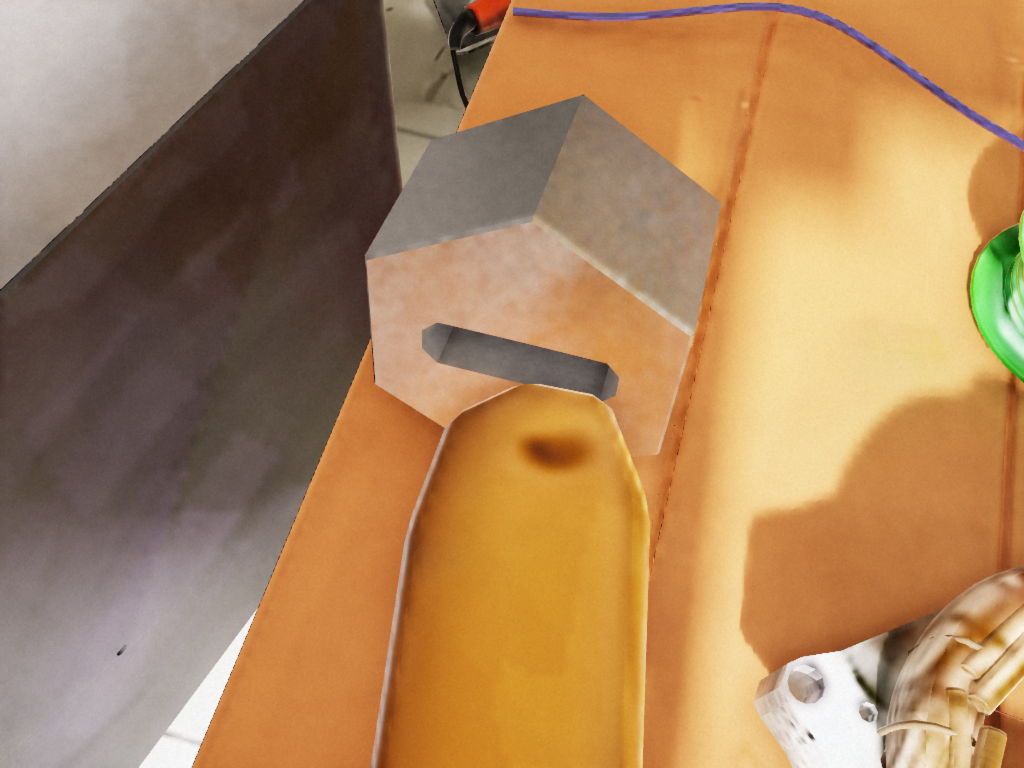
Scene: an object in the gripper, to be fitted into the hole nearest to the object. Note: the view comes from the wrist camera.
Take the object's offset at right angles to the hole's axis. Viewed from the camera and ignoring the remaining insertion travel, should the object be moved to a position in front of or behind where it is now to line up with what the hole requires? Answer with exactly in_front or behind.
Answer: behind
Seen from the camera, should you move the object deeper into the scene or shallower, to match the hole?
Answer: Deeper
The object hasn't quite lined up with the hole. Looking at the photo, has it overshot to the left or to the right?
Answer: It has overshot to the right.
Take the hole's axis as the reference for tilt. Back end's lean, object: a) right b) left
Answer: a
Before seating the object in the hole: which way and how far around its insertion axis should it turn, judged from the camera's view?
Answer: clockwise 9.4°
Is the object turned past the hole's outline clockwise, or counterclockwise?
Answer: counterclockwise
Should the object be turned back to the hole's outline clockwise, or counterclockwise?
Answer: clockwise
